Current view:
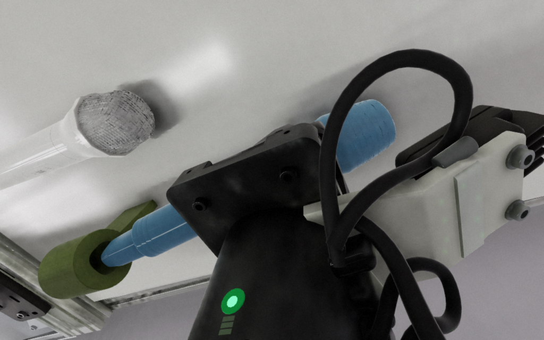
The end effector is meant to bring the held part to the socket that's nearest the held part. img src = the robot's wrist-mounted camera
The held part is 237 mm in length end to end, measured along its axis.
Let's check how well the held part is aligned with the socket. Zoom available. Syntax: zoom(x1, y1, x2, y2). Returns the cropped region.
zoom(50, 170, 210, 330)
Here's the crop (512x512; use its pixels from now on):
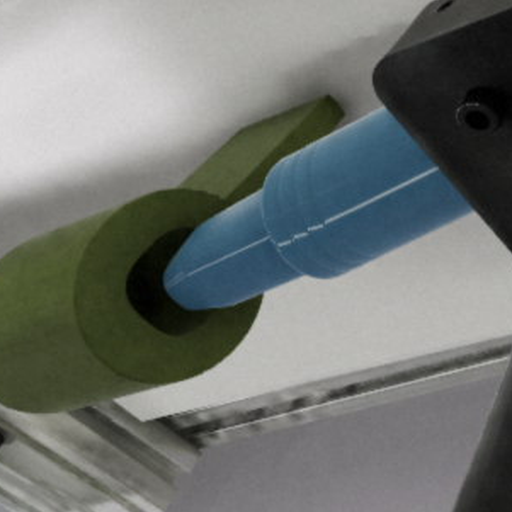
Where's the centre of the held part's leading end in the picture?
(191, 276)
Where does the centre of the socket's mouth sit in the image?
(182, 280)
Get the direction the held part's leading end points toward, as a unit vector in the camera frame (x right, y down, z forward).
[-0.89, 0.44, 0.08]
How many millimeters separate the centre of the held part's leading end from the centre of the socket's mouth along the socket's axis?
4 mm
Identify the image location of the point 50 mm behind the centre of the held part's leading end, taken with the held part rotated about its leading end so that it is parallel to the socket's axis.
(341, 228)
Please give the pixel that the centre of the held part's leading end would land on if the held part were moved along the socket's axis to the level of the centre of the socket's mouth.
(182, 279)
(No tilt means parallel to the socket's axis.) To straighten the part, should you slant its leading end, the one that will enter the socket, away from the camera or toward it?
away
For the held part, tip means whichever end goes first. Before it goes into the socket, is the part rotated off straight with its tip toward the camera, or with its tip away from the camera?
It's rotated with its tip toward the camera.
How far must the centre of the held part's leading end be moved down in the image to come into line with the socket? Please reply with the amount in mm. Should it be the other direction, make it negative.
0
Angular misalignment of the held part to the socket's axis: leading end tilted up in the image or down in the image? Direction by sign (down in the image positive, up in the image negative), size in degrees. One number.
8
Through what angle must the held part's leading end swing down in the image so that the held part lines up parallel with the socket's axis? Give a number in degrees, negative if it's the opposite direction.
-8
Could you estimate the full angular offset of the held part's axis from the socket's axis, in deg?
13°
